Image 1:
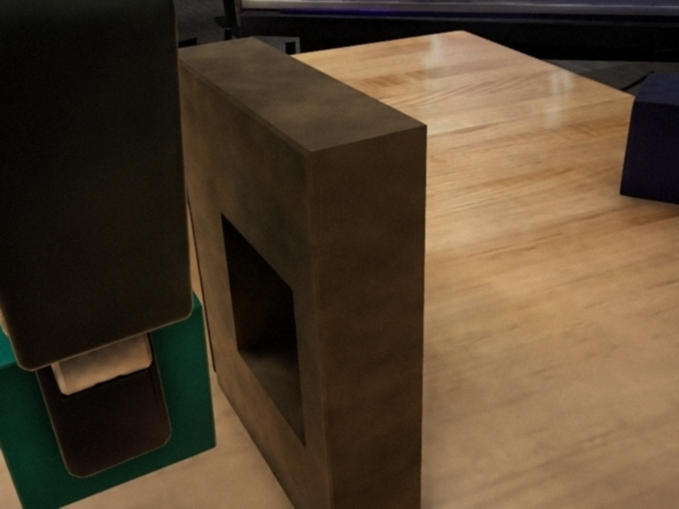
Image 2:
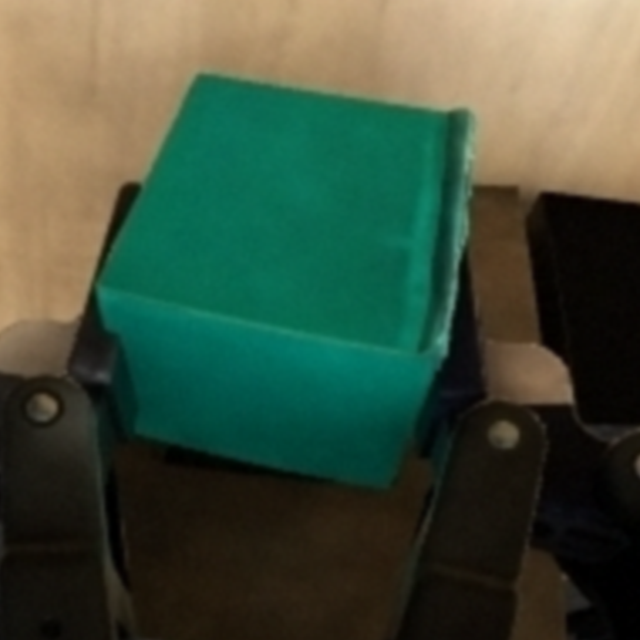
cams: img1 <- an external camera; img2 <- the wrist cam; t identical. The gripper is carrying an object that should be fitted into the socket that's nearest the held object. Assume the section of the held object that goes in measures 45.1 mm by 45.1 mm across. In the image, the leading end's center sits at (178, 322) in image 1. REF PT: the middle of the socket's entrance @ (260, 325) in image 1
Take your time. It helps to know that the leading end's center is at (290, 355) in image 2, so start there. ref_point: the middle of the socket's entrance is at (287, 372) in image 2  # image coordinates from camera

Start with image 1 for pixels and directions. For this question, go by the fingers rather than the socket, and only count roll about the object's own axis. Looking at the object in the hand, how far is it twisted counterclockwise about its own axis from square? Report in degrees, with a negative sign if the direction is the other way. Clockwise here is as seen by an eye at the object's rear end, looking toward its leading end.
-10

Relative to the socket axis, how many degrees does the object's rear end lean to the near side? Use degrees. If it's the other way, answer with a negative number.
1

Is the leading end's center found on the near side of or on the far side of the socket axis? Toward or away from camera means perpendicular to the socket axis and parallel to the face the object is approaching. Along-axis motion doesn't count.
near side

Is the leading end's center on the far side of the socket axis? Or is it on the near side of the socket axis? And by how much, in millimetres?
near side, 4.5 mm

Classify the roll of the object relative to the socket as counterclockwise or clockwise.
clockwise

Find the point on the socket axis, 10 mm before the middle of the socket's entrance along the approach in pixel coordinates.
(224, 337)

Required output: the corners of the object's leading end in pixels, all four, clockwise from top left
(140, 200), (203, 305), (218, 448), (160, 335)

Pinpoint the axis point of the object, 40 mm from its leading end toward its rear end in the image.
(5, 376)

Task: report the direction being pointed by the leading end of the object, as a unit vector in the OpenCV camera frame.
[0.88, -0.26, 0.40]

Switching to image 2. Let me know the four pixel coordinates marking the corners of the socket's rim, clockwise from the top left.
(189, 270), (402, 288), (401, 485), (149, 461)

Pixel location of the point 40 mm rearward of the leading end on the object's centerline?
(302, 214)

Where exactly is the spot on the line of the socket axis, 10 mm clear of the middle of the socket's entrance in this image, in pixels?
(290, 347)

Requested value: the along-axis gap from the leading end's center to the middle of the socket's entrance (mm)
20.9 mm

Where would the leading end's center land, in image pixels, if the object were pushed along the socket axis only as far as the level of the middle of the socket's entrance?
(284, 407)

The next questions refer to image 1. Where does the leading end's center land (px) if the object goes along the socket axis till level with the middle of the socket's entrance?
(257, 298)
